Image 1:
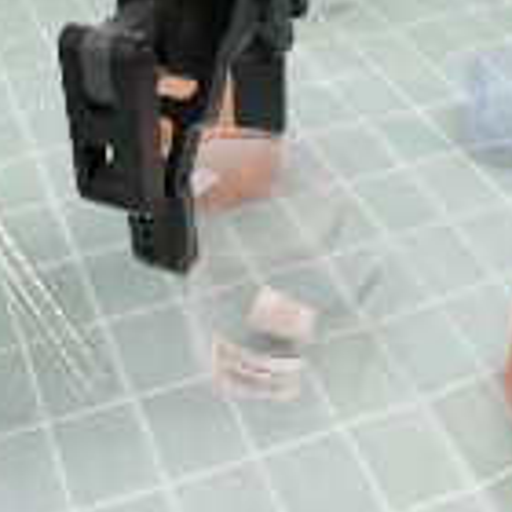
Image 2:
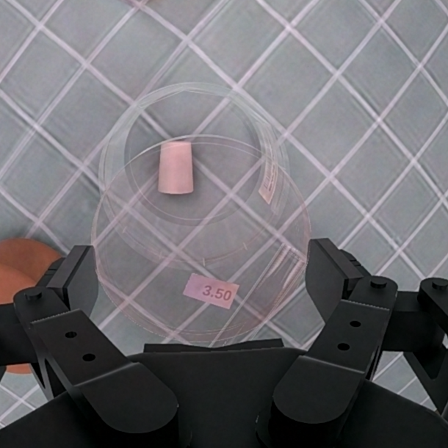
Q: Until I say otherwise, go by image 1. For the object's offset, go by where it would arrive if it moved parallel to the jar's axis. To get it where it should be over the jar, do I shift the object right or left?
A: right
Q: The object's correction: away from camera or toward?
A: Toward the camera.
